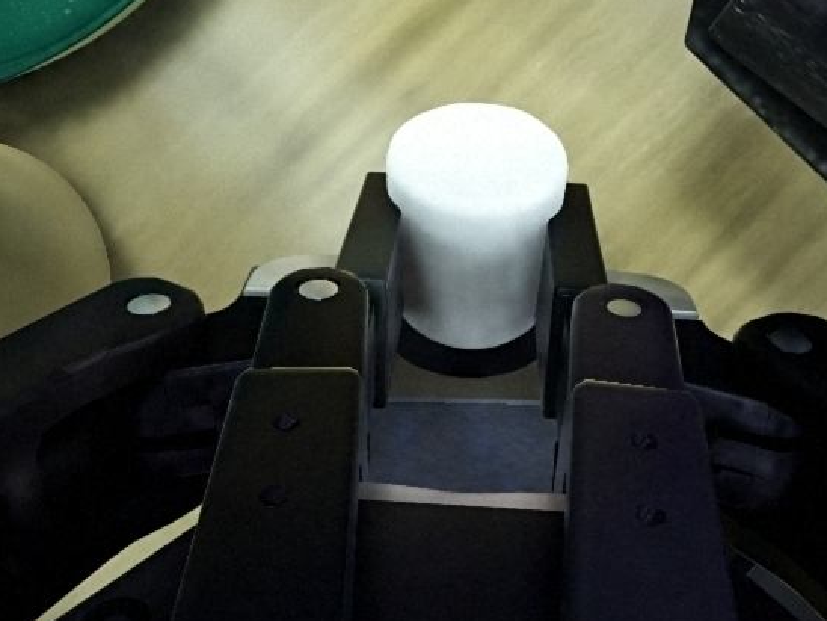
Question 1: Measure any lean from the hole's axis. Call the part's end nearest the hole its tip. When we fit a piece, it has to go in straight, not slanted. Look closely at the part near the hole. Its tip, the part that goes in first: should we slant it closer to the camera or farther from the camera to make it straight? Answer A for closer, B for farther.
A

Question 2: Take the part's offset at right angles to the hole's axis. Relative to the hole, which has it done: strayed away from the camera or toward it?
toward
